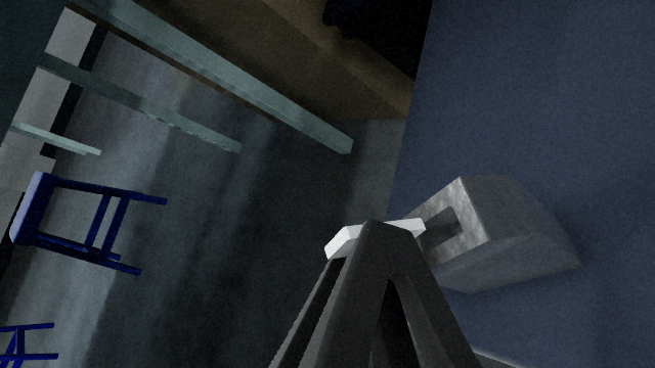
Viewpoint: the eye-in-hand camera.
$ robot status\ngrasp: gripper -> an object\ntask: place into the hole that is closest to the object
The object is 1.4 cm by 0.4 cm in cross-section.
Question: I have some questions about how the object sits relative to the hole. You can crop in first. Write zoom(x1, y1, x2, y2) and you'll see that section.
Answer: zoom(310, 100, 510, 300)
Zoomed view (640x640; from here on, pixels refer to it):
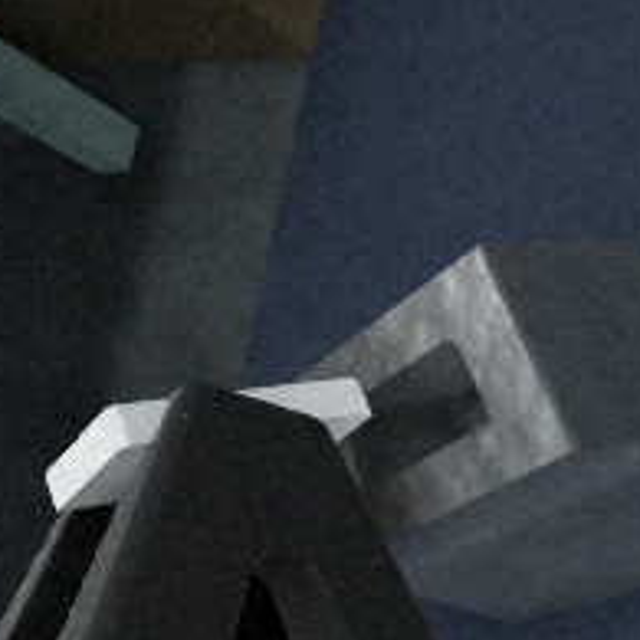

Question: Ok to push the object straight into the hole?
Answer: No. Turn the object 4° clockwise, as seen from its tail end. Move the object 2 mm to the near side. Then guide it straight in.

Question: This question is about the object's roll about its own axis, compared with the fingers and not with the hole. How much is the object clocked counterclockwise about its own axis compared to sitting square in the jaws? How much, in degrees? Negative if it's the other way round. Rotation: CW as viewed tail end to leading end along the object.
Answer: 5

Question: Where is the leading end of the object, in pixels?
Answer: [326, 425]

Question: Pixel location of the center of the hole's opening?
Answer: [408, 416]

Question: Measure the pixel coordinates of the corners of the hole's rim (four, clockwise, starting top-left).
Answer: [336, 412], [453, 334], [491, 421], [366, 491]

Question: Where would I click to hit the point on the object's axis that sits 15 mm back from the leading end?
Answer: [201, 443]

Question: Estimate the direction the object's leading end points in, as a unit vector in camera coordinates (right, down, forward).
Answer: [0.87, -0.04, 0.50]

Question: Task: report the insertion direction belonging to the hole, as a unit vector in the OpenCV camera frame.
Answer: [0.88, -0.03, 0.48]

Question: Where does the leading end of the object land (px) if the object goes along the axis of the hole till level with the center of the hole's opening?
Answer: [394, 417]

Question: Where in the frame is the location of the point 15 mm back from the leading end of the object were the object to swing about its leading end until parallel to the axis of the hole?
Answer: [200, 441]

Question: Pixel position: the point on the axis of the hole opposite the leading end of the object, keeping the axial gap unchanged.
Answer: [338, 424]
